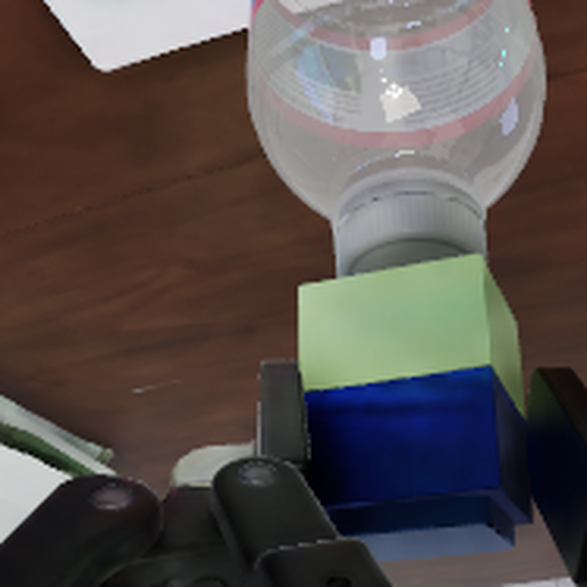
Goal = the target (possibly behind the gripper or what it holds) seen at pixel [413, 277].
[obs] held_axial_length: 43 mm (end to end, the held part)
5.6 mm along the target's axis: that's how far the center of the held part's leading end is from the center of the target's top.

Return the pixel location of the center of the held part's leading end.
(413, 305)
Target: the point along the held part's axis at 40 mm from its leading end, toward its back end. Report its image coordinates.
(425, 527)
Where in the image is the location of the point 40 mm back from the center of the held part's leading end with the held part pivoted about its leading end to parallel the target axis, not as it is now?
(425, 518)
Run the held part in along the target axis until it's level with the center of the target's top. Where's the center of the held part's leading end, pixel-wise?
(412, 278)
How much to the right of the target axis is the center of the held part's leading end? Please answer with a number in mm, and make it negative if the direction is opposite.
-0.2
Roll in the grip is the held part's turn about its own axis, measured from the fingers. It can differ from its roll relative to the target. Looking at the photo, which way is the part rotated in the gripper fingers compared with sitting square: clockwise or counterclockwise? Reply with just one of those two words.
counterclockwise
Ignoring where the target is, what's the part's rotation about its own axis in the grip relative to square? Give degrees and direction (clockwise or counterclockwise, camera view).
26° counterclockwise
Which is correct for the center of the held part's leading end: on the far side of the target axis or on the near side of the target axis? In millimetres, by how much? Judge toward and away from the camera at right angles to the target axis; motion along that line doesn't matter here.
Far side, 0.3 mm
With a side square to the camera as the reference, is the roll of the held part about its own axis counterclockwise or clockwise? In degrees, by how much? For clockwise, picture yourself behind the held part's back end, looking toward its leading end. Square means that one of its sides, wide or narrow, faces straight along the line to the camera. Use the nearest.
Counterclockwise, 15°
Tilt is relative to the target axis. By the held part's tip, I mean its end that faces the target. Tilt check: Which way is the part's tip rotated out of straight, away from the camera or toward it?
The tip is rotated 8° toward the camera.
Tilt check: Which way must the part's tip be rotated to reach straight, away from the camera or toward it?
The tip must be rotated 8° away from the camera.
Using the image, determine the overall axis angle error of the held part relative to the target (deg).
8°
